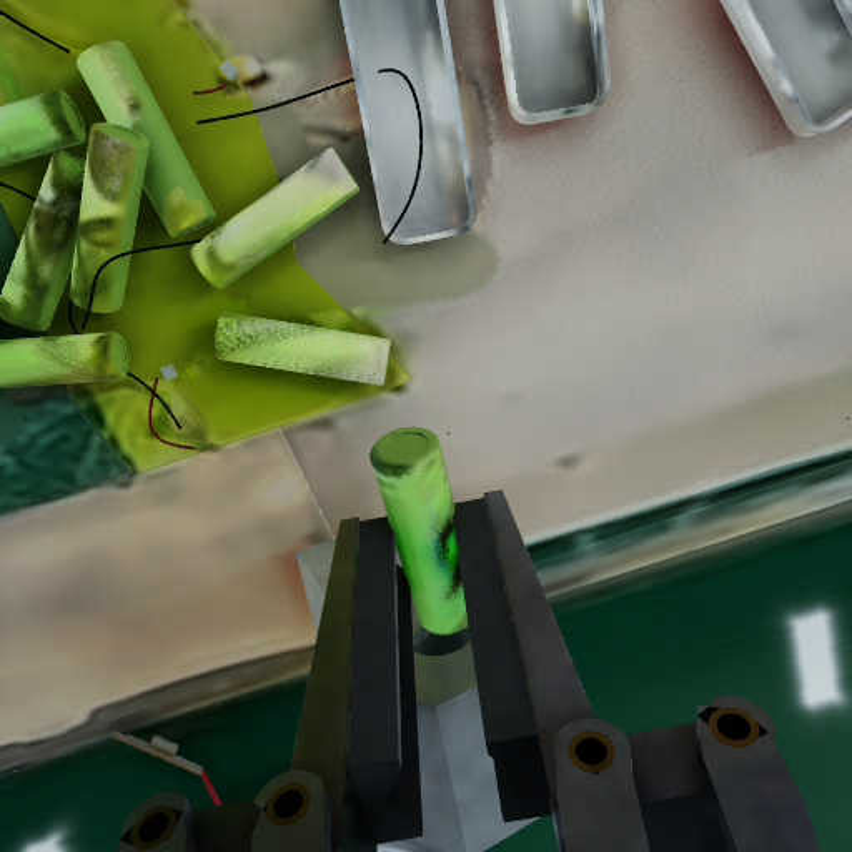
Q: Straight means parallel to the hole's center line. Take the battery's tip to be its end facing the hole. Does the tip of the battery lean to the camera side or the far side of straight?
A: It leans to the far side, by 21°.
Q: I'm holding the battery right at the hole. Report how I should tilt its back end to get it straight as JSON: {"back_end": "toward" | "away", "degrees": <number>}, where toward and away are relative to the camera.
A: {"back_end": "away", "degrees": 21}
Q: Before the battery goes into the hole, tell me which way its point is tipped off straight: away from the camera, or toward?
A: Away
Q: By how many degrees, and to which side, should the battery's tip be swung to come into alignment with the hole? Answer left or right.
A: 2 degrees, left
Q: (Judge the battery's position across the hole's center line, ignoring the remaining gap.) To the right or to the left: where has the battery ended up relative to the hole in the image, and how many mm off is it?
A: To the right, 2.8 mm
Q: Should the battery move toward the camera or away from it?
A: toward
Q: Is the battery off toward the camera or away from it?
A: away
